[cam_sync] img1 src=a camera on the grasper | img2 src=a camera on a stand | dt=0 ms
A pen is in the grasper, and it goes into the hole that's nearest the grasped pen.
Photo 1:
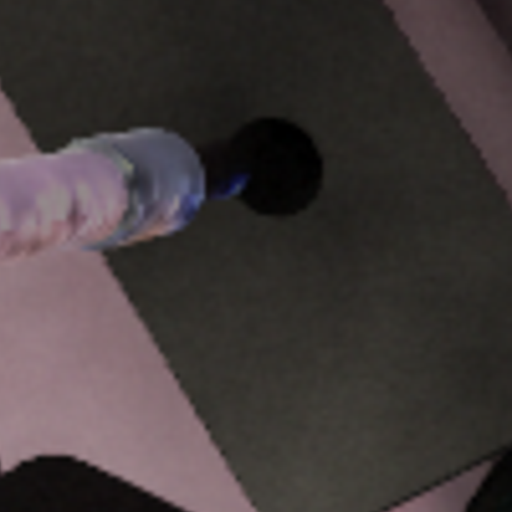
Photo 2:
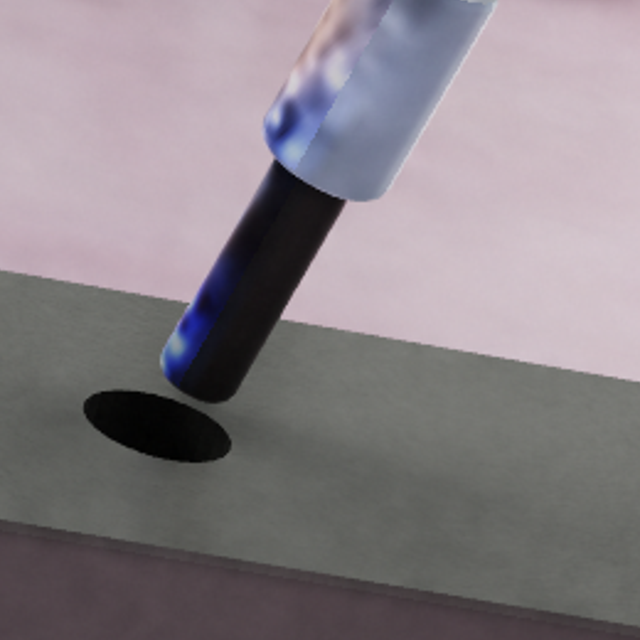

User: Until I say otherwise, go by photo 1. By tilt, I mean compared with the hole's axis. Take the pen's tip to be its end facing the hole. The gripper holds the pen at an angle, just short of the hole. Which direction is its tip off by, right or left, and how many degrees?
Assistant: Right, 4 degrees

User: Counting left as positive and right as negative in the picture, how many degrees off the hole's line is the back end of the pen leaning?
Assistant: 4°

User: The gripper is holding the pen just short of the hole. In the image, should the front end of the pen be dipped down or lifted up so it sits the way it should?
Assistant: up

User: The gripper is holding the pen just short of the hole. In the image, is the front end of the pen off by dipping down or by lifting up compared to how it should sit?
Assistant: down

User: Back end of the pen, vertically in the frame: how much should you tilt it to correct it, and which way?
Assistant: 12°, down

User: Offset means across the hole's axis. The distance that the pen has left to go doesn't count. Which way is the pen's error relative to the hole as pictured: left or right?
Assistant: Left

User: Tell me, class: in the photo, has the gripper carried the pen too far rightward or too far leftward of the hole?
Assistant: It has carried it too far leftward.
